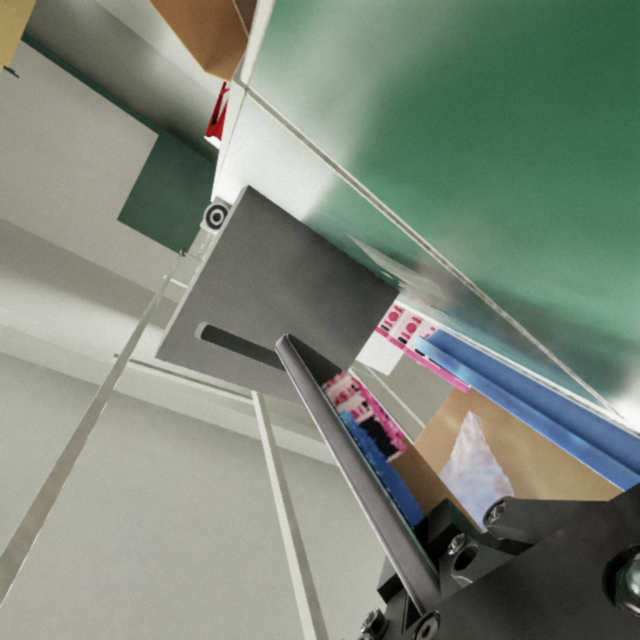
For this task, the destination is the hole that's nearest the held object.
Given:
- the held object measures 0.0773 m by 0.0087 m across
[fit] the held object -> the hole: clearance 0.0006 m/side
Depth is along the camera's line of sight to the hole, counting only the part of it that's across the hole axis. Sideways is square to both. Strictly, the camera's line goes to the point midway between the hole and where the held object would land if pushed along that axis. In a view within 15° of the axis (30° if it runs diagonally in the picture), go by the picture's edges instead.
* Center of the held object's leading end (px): [322, 364]
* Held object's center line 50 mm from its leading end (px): [375, 438]
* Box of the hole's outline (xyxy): [198, 323, 318, 381]
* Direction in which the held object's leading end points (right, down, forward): [-0.43, -0.50, 0.75]
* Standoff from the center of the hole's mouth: 31 mm
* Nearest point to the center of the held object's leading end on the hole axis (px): [274, 383]
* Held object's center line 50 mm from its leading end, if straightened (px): [366, 427]
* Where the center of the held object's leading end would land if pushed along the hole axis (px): [306, 340]
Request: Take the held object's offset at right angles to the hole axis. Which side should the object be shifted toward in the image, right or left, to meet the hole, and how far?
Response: Left, 27 mm
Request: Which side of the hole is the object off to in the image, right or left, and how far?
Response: Right, 27 mm
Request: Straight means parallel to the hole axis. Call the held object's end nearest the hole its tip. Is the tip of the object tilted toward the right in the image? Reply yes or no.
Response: no
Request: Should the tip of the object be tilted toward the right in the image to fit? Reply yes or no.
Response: yes
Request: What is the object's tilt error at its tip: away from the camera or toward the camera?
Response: The tip is off by 12° toward the camera.
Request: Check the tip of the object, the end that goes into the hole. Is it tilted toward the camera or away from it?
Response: Toward the camera
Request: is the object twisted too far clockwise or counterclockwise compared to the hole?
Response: clockwise
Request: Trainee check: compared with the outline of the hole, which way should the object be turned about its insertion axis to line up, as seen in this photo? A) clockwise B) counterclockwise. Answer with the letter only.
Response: B
